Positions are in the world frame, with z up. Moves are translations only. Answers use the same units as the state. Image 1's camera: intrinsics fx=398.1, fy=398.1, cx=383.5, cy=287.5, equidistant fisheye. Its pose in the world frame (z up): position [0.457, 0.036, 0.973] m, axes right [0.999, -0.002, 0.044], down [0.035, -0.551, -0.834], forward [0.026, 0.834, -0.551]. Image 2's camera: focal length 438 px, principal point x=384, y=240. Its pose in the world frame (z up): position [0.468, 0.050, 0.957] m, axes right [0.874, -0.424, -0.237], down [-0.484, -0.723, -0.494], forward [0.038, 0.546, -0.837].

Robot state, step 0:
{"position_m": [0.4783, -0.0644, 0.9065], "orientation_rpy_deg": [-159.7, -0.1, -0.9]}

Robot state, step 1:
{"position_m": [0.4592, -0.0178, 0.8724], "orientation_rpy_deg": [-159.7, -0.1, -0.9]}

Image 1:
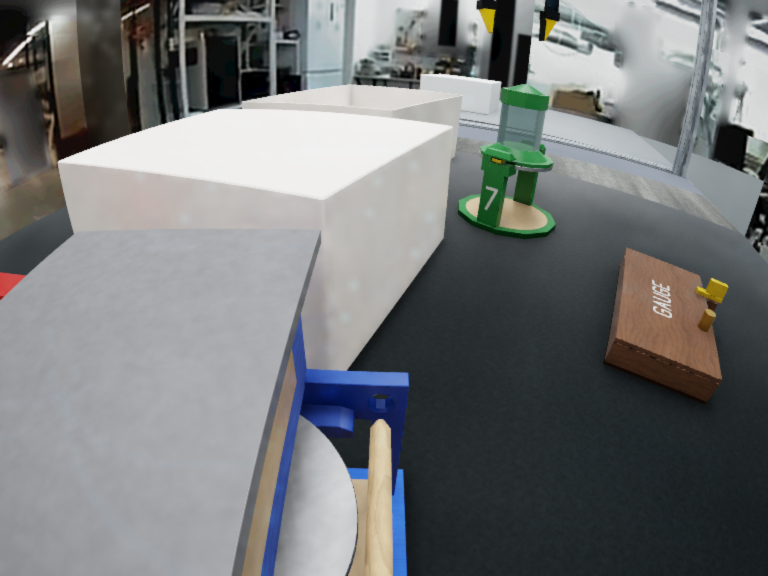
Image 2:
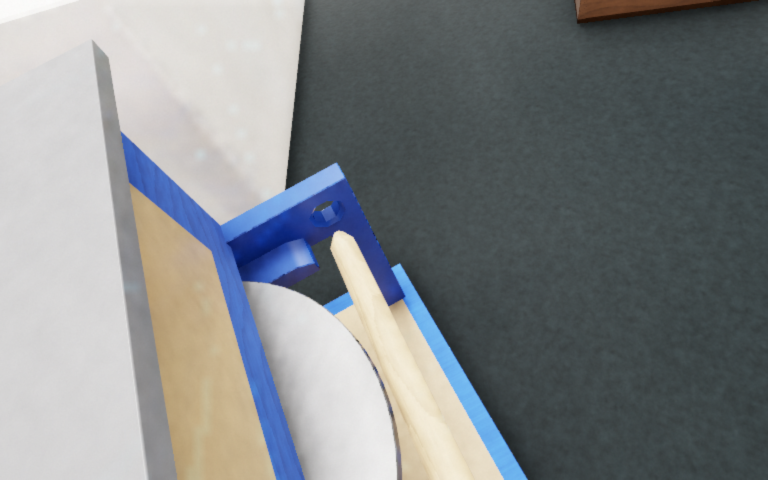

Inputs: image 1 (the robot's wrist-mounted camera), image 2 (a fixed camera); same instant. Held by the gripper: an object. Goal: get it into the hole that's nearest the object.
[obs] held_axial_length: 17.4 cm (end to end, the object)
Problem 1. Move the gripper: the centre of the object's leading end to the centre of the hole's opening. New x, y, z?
[0.4593, -0.0095, 0.8742]
